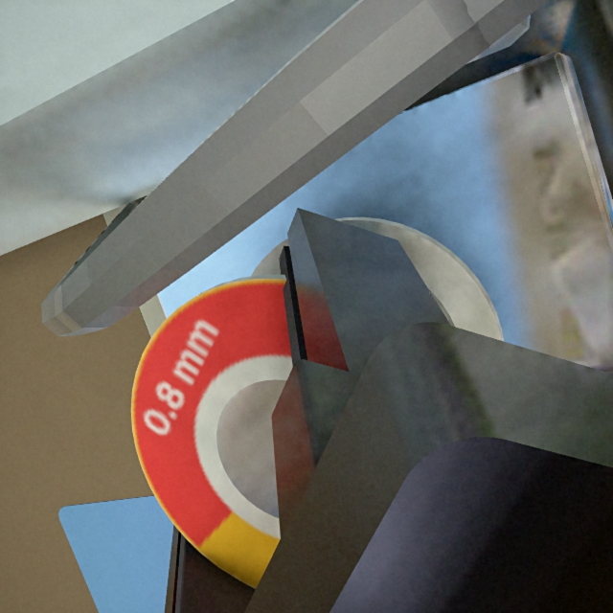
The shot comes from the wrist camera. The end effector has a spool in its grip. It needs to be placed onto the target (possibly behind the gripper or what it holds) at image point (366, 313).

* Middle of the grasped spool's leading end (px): (364, 351)
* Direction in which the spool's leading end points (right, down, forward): [0.34, -0.31, 0.89]
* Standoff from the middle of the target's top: 24.6 mm
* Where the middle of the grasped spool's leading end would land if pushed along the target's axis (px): (402, 314)
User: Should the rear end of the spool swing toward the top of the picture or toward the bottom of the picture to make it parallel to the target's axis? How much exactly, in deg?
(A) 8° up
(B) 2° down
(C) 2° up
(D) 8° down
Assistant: C
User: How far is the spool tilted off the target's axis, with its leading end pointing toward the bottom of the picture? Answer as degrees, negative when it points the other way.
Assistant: -2
